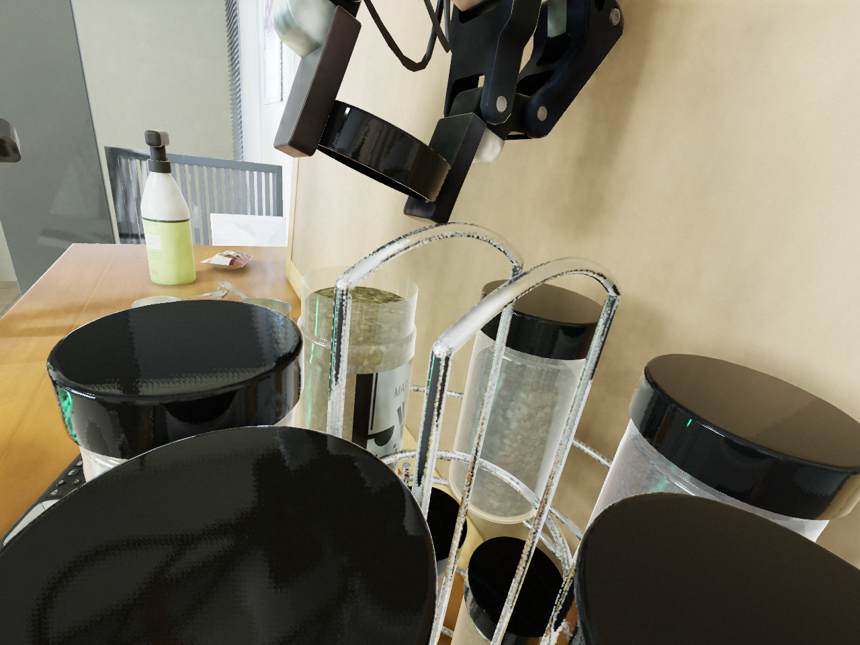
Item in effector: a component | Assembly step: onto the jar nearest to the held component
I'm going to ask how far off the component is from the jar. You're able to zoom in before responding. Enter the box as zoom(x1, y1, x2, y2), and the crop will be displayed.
zoom(240, 130, 510, 400)
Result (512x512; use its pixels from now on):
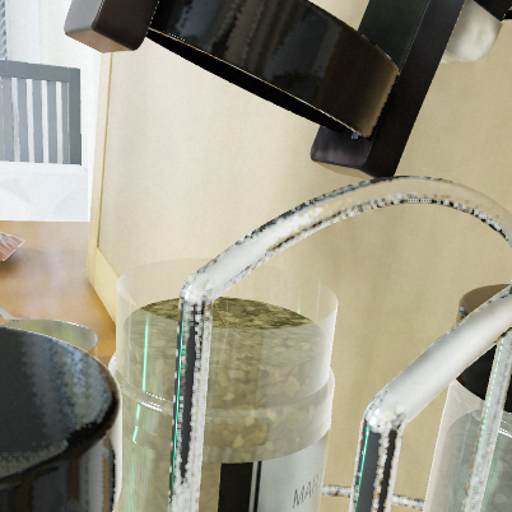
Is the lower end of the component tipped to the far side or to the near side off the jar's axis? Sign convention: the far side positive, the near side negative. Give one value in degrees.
-7
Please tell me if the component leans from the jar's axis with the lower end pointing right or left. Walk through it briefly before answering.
Lower end at [250, 85]
10 mm back along its center line: [273, 28]
If it were straight, that would be at [255, 21]
The difference has a component of 18.9 px right
At about 6.06 px/mm, that's 18.9 / 6.06 = 3.1 mm
Its upper end leans asin(3.1 / 10) = 18° that way, so its lower end points left
Answer: Left
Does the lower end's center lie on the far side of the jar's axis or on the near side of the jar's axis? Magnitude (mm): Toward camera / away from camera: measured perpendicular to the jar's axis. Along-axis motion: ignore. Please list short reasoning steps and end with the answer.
Lower end at [250, 85], jar at [227, 329]
Gap along the axis ≈ 42.6 mm
Pushed straight on, it lands at [233, 317]
Its miss has a component of 12.1 px to the far side
Scale that way ≈ 1.87 px/mm
Offset = 12.1 / 1.87 = 6.5 mm
Answer: 6.5 mm to the far side
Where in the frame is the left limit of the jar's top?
[123, 321]
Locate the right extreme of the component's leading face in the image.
[368, 143]
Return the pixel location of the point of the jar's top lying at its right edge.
[326, 337]
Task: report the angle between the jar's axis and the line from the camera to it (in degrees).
69
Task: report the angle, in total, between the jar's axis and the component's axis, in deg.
19
